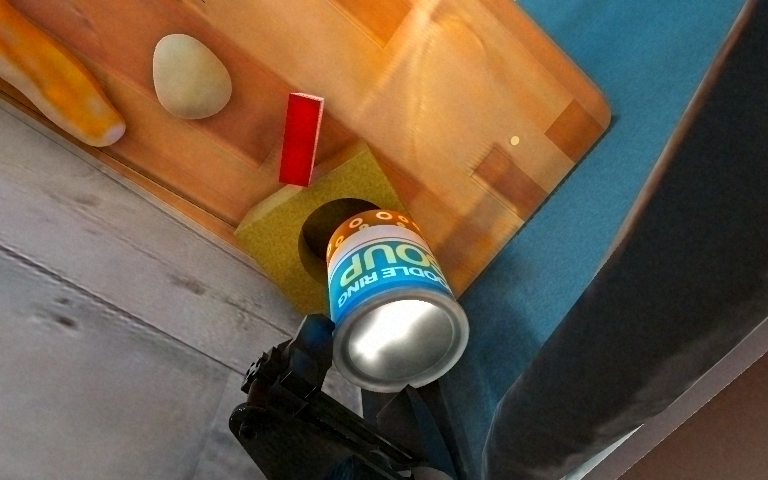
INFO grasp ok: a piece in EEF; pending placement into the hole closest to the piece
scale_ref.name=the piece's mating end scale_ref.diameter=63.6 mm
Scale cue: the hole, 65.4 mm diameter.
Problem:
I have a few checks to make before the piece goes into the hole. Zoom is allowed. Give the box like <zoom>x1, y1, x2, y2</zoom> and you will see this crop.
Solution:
<zoom>230, 140, 480, 390</zoom>
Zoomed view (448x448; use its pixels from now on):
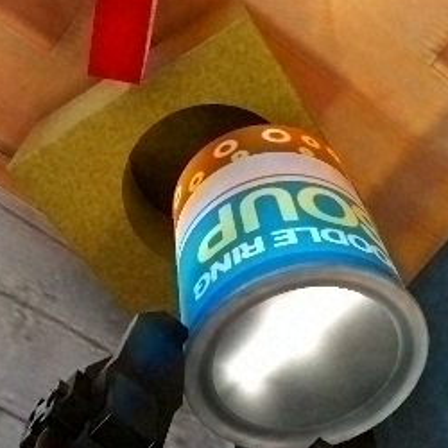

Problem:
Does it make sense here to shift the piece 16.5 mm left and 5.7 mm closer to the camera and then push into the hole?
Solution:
No. Swing the piece's tail end 9 deg closer to the camera, pivoting on its leading end. Then make that move, and push it straight in.

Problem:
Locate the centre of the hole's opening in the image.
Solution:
(213, 191)

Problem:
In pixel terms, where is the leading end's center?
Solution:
(262, 204)

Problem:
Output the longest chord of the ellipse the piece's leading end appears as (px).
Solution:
178

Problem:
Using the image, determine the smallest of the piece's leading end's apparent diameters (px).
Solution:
148

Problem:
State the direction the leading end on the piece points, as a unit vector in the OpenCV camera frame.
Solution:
[-0.16, -0.49, 0.85]

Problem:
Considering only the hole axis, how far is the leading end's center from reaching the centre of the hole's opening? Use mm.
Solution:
7.9 mm

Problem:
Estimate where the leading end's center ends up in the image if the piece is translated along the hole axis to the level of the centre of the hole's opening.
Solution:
(260, 196)

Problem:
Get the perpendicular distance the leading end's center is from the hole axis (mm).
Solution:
17.4
